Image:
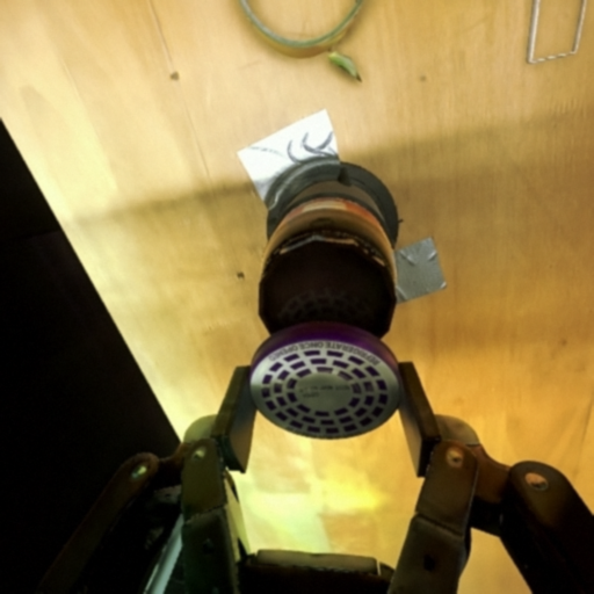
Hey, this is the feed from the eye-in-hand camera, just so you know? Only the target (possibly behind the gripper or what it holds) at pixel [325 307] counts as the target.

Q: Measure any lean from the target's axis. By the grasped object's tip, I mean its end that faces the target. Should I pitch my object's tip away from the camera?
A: Yes.
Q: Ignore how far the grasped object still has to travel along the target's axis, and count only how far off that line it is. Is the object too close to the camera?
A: No.
